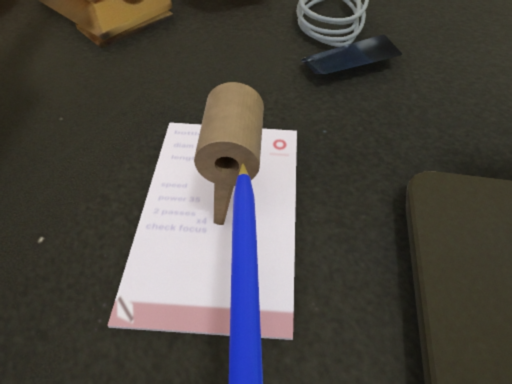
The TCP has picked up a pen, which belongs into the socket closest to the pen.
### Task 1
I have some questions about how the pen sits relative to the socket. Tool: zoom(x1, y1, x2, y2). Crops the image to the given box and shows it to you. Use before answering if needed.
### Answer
zoom(190, 120, 290, 220)
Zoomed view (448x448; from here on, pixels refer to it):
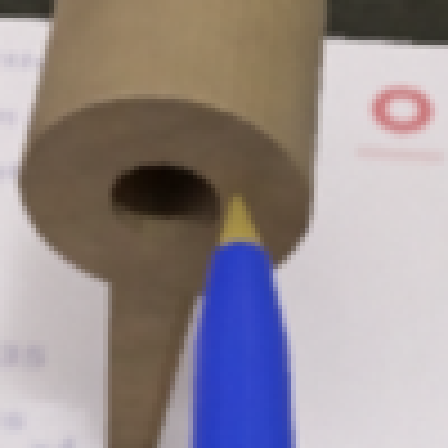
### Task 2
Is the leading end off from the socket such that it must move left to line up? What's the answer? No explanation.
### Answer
Yes
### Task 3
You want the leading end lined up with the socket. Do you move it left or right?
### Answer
Left
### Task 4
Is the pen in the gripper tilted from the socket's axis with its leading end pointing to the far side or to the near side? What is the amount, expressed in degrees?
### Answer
Far side, 10°
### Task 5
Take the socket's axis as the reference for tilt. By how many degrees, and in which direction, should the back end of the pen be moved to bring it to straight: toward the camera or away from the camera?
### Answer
10°, away from the camera
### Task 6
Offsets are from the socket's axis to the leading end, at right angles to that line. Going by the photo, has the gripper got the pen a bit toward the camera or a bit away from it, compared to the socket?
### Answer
A bit toward the camera, 2.4 mm.
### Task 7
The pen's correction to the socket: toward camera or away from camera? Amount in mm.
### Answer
Away from camera, 2.4 mm.
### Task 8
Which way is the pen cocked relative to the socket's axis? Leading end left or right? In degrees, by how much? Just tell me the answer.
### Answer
Left, 4°
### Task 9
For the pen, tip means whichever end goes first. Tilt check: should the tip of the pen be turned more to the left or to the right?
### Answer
right
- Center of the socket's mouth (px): (165, 202)
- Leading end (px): (237, 199)
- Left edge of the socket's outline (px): (109, 195)
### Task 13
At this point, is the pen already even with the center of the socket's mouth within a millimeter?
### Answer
Yes
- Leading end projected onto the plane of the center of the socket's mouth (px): (237, 195)
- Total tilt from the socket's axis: 11°
